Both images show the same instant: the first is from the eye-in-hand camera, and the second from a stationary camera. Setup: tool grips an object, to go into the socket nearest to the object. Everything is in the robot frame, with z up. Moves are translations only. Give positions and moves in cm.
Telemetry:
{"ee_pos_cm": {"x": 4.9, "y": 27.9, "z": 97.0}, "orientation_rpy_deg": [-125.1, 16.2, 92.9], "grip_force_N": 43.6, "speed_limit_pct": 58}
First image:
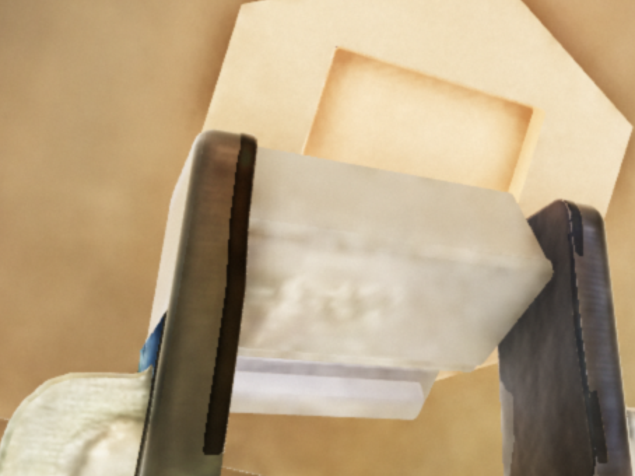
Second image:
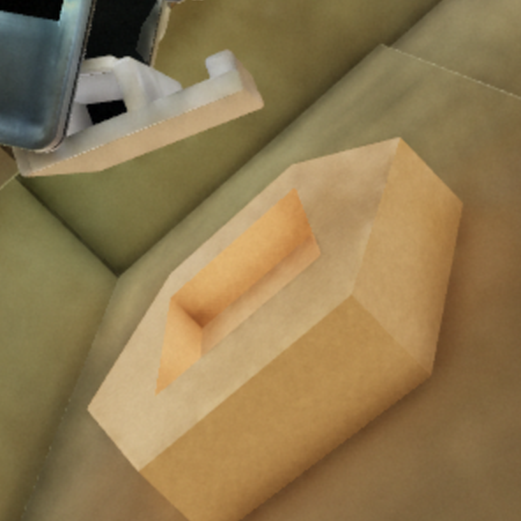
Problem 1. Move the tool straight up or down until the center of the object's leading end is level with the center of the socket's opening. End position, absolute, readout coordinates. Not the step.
{"x": 4.9, "y": 27.9, "z": 93.5}
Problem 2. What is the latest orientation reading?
[-125.1, 16.2, 92.9]
